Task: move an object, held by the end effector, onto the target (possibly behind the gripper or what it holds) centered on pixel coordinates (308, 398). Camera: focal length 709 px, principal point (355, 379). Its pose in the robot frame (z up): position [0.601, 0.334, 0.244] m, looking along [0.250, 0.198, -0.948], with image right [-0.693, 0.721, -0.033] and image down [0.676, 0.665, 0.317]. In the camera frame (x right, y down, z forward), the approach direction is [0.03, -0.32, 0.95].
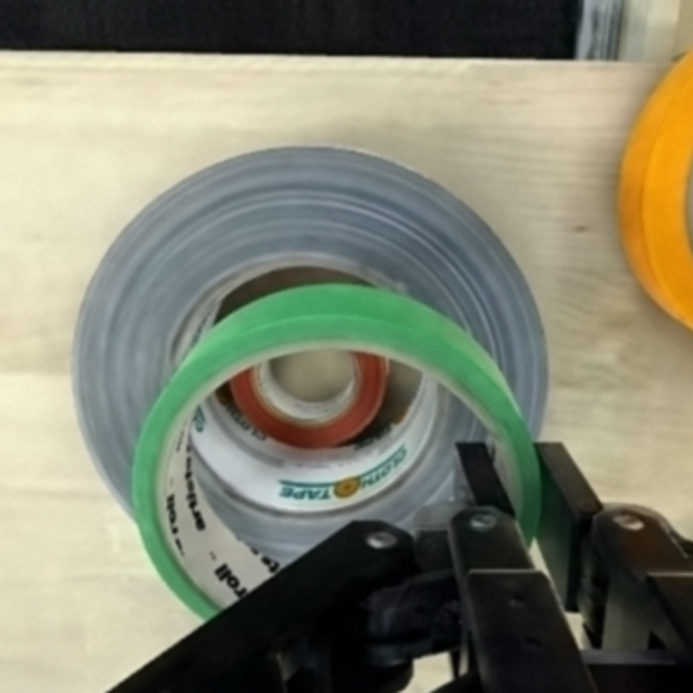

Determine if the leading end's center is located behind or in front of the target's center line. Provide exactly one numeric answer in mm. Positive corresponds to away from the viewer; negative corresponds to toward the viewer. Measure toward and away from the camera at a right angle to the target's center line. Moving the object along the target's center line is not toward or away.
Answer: 2

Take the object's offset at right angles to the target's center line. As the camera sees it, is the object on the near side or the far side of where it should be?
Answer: the far side

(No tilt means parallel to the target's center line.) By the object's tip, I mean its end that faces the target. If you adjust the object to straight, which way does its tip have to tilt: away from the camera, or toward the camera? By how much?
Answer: Away from the camera, 4 degrees

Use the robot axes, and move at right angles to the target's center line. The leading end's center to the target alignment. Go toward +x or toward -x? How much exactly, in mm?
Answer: 4 mm +x

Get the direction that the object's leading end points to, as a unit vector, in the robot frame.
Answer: [-0.05, -0.06, -1.00]

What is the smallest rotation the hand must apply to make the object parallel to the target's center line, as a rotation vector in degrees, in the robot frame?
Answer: [3, -3, 0]

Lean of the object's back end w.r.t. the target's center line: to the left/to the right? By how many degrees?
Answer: 1 degree right

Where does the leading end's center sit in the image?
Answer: (339, 454)

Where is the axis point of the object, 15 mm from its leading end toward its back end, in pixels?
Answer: (336, 486)

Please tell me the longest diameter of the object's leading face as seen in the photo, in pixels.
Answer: 359

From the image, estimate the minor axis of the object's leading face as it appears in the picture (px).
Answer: 312

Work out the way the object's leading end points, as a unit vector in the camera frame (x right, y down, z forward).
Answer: [0.03, -0.39, 0.92]

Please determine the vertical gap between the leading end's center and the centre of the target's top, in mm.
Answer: 29

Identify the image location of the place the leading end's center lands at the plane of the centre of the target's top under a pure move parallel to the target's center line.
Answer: (345, 413)

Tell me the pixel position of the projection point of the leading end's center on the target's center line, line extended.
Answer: (297, 437)
